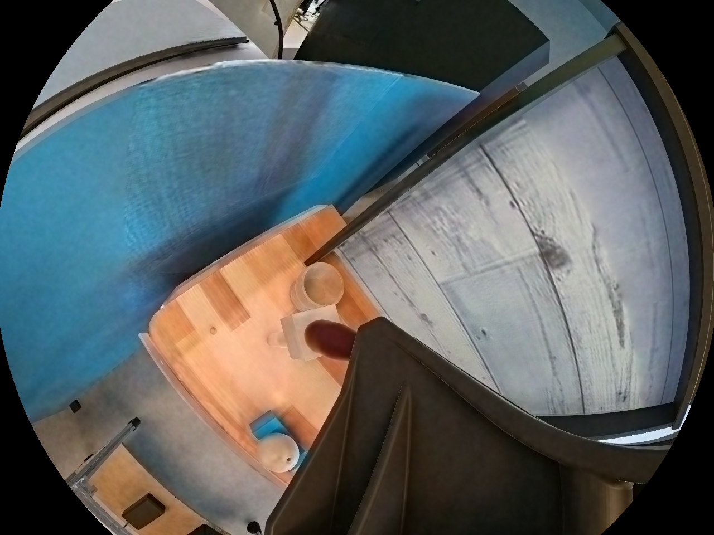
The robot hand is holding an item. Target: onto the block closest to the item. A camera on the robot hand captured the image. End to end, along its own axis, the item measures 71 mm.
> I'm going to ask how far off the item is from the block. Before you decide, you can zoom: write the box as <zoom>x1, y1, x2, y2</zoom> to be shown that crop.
<zoom>250, 280, 370, 400</zoom>
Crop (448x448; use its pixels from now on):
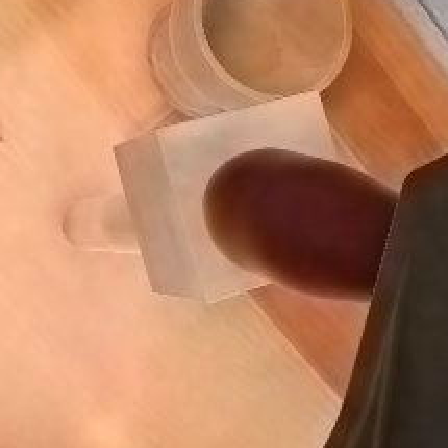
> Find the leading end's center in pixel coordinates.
(248, 204)
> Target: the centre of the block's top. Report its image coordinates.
(264, 192)
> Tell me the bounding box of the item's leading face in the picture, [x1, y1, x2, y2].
[197, 150, 296, 256]
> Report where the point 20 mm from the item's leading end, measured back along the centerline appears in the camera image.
(315, 227)
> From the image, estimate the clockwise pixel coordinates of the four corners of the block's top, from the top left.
(155, 126), (319, 87), (366, 250), (205, 305)
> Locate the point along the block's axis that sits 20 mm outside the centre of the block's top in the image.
(320, 185)
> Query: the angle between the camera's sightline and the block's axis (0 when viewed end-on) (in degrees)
22.5
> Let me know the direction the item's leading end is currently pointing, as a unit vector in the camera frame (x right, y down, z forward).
[-0.58, 0.08, 0.81]
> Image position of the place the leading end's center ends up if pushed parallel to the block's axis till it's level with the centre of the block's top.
(239, 205)
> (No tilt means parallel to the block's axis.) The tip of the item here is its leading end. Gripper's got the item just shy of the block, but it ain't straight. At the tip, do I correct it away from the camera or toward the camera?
Away
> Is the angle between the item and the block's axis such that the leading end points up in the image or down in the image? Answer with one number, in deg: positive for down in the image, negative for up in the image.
-11.6
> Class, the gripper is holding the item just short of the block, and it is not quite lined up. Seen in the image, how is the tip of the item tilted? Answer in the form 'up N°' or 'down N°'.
up 11.6°
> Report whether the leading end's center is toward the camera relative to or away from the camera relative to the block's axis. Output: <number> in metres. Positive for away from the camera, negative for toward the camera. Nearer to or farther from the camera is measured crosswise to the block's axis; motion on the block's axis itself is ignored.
-0.004
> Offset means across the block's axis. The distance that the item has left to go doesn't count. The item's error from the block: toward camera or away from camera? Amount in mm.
Toward camera, 4 mm.
